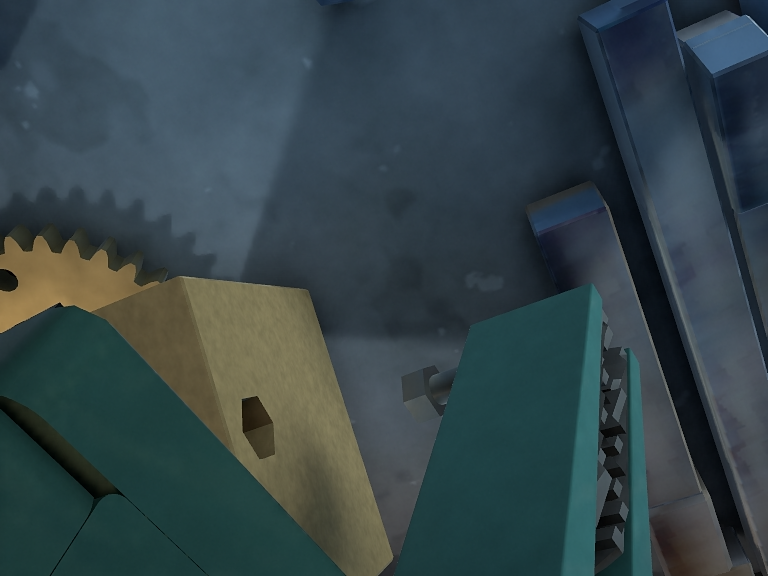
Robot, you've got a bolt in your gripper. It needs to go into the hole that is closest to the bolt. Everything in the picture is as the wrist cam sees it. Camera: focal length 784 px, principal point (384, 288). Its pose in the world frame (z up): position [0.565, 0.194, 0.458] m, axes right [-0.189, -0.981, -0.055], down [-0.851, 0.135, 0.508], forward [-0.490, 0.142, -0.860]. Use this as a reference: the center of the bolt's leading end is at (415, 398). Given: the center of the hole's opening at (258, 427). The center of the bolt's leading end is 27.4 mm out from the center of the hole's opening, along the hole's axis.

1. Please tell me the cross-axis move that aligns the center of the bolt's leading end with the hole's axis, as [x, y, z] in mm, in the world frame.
[11.3, 2.8, 9.1]
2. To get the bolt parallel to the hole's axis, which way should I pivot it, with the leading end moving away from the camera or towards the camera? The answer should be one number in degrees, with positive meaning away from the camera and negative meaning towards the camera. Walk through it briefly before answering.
If it were straight, the bolt would be seen about 75° from end-on
It's seen about 63° from end-on
Its tail end leans 75 - 63 = 12° towards the camera, so its leading end points away from the camera
Answer: -12
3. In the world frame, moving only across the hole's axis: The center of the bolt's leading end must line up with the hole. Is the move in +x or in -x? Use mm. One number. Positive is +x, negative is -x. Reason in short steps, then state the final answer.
Move down in the image ≈ -4.3 mm, along [-0.80, -0.20, 0.57]
Move away from the camera ≈ -14.1 mm, along [-0.56, -0.14, -0.82]
x: -4.3 × -0.8 + -14.1 × -0.56 = 11.3 mm
Answer: 11.3
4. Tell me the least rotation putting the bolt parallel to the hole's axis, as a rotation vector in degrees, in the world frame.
[9, 2, -8]
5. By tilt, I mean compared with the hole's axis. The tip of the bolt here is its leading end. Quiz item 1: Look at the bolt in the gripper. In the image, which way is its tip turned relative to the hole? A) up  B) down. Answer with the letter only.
B
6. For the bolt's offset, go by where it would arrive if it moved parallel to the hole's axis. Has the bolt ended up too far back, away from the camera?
Yes
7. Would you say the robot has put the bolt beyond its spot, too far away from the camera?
Yes
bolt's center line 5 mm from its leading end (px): (437, 390)
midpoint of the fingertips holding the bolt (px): (552, 347)
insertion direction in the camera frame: [-0.91, 0.34, 0.26]
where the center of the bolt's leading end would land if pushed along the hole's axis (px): (294, 438)
